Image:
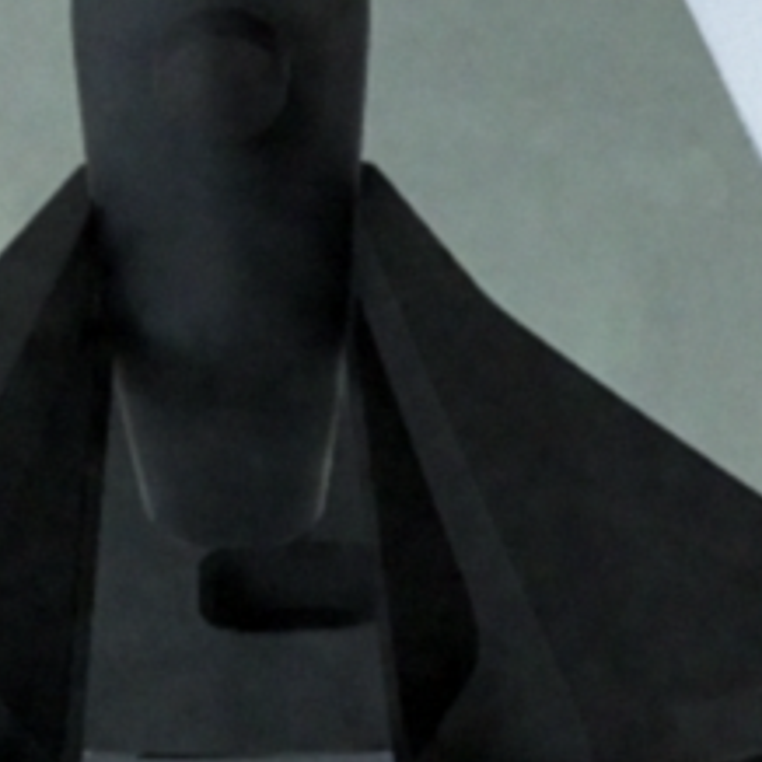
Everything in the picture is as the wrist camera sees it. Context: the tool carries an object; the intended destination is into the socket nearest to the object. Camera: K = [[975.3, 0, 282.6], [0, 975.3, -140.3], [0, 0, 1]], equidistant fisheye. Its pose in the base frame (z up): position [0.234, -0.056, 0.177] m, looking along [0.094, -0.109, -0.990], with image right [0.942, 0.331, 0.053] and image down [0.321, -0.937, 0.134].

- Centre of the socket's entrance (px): [292, 585]
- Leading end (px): [235, 520]
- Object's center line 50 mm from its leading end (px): [229, 305]
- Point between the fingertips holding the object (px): [228, 204]
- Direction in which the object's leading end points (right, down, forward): [-0.02, 0.93, 0.36]
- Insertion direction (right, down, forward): [-0.01, 0.99, 0.13]
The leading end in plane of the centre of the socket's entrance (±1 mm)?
No
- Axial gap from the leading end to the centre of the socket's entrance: 16 mm
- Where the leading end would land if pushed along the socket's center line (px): [236, 584]
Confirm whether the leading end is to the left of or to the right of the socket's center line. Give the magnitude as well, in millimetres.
Left, 9 mm
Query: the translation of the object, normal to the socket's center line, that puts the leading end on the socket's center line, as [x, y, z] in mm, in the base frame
[8.2, 2.8, 0.4]
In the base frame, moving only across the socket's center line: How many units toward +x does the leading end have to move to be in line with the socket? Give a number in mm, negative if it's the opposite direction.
8
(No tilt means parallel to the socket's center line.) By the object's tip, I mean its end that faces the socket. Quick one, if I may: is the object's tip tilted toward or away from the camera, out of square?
Away
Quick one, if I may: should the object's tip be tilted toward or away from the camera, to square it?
Toward
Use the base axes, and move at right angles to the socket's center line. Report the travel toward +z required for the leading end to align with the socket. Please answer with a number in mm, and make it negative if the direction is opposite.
0
